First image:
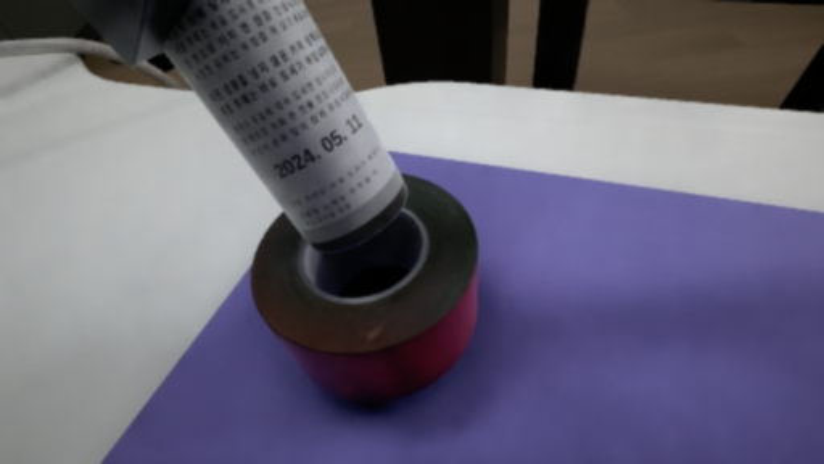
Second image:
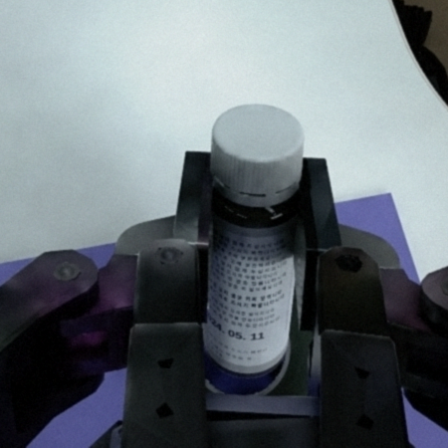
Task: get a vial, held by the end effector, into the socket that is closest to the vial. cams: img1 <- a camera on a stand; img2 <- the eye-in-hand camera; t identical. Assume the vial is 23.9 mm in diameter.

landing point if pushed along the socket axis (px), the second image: [244, 348]

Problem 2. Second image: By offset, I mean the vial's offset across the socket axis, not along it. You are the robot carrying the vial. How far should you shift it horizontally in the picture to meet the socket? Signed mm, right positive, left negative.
-1.5 mm

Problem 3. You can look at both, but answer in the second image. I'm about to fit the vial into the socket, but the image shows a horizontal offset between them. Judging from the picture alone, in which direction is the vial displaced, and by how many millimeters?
Right, 1.5 mm.
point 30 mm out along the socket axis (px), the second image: [239, 325]
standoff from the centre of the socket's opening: 7.9 mm

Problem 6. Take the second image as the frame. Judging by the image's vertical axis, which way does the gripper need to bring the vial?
Up

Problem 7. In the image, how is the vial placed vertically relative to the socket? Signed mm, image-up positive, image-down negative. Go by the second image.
-0.8 mm
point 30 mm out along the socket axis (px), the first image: [327, 136]

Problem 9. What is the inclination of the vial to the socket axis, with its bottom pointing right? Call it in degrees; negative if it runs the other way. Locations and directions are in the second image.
-3

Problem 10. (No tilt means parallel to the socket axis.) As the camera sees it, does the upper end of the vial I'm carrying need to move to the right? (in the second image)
No
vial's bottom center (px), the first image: [361, 219]
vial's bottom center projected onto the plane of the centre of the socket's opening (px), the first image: [368, 243]
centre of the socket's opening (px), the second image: [239, 345]

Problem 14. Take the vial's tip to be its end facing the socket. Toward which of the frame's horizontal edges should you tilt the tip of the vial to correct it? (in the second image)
Toward the top edge
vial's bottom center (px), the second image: [245, 343]
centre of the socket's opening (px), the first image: [362, 247]
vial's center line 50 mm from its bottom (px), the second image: [252, 218]
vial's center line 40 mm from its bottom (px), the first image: [242, 37]
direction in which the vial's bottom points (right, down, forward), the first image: [0.46, 0.77, 0.45]

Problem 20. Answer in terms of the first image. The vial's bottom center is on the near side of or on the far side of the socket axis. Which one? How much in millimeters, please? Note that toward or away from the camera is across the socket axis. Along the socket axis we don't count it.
far side, 0.4 mm

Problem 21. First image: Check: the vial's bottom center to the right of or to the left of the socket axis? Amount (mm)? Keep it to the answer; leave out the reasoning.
right, 1.6 mm

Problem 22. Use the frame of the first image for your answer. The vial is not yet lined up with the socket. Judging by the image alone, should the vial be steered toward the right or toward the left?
Toward the left
